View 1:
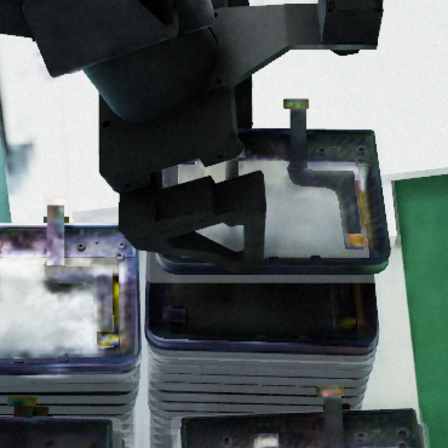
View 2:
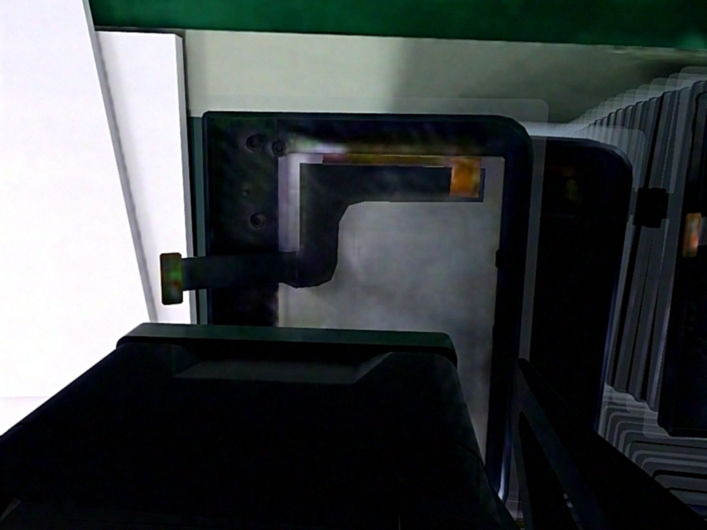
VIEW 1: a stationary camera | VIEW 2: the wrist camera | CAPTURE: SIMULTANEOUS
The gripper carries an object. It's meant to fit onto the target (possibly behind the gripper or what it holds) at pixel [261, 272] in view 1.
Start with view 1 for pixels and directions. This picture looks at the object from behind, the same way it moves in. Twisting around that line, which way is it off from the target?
Counterclockwise.

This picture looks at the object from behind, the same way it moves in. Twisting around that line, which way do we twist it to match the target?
Clockwise.

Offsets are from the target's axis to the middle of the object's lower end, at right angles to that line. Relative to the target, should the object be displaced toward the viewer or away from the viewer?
Toward the viewer

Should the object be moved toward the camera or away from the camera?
toward the camera

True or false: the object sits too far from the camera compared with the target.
True
